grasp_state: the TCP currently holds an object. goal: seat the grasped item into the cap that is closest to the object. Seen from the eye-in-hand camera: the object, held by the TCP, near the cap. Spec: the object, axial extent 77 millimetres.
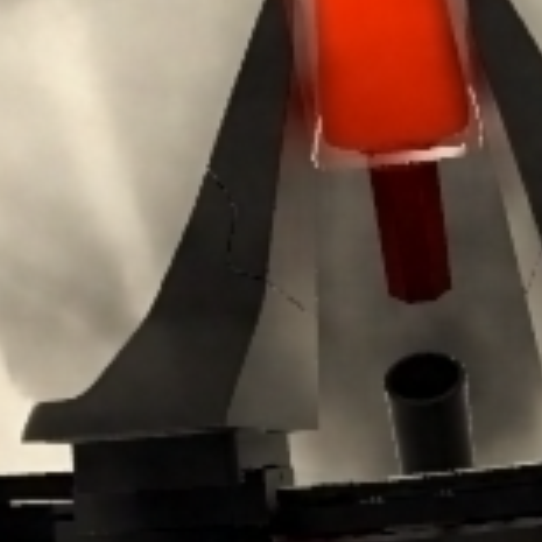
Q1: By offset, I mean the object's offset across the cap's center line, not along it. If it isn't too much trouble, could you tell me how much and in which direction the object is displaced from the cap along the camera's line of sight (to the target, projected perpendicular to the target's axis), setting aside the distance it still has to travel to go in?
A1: 2.0 mm away from the camera

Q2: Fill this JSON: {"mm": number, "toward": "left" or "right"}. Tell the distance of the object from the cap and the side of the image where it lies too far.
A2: {"mm": 1.9, "toward": "right"}

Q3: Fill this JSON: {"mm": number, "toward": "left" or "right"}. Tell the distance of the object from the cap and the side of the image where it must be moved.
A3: {"mm": 1.9, "toward": "left"}

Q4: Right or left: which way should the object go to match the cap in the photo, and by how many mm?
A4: Left, 1.9 mm
